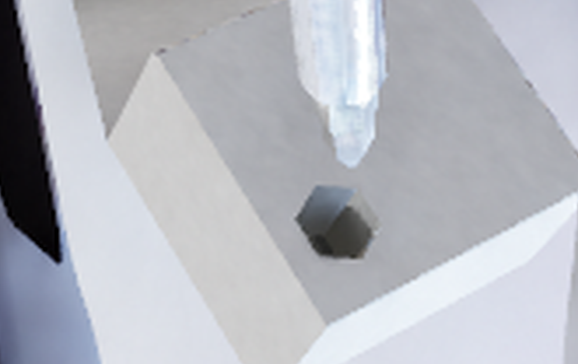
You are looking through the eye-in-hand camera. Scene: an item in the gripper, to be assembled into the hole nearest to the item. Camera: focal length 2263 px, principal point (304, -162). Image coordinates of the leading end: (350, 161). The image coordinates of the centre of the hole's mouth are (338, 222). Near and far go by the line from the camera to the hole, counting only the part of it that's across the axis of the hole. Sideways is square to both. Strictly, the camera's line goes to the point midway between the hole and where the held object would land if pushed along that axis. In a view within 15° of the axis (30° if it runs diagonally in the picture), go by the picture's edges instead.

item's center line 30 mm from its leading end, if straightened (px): (445, 27)
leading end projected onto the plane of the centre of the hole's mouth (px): (305, 225)
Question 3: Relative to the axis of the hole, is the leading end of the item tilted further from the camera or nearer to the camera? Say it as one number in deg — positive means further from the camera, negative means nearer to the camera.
+12
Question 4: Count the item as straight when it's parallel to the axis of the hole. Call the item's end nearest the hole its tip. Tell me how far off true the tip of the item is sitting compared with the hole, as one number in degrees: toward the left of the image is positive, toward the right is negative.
-16°
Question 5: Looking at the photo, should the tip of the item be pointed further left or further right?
It should be pointed further left.
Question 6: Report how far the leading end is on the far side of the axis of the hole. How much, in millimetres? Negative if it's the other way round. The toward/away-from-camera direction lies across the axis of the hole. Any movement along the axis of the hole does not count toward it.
-3.0
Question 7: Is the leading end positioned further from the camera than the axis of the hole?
no
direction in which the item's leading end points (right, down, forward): [0.06, 0.55, 0.83]
